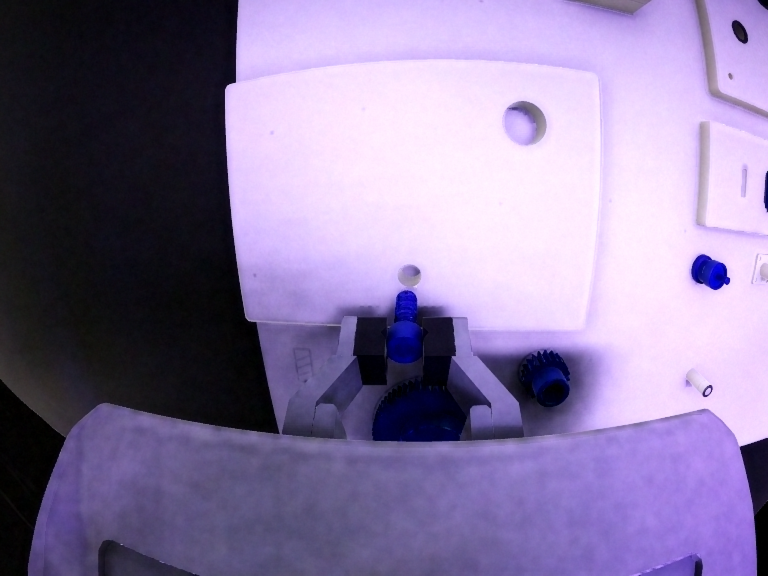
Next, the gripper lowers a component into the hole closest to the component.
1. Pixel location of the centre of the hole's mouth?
(409,275)

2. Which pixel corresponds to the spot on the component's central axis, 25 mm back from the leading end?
(405,343)

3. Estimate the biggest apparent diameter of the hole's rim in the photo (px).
23 px

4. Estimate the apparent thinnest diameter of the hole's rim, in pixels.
22 px

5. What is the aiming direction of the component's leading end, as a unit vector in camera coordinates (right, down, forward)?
[0.07, -0.58, 0.81]

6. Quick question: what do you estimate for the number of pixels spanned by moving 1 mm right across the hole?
2.6

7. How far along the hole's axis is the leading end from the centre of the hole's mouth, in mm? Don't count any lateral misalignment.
2.1 mm

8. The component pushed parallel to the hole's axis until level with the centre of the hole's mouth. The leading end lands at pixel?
(407,297)

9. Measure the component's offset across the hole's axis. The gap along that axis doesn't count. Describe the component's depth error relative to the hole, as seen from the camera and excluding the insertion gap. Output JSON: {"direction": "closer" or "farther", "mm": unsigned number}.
{"direction": "farther", "mm": 8.7}

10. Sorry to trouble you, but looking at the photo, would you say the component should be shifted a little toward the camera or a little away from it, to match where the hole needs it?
toward

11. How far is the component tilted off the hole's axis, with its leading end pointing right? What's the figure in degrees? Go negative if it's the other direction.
-6

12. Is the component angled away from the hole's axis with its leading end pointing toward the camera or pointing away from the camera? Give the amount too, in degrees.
toward, 16 deg

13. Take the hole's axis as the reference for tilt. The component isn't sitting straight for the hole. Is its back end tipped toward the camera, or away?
Away

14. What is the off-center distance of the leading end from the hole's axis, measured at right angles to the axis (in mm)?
8.8 mm
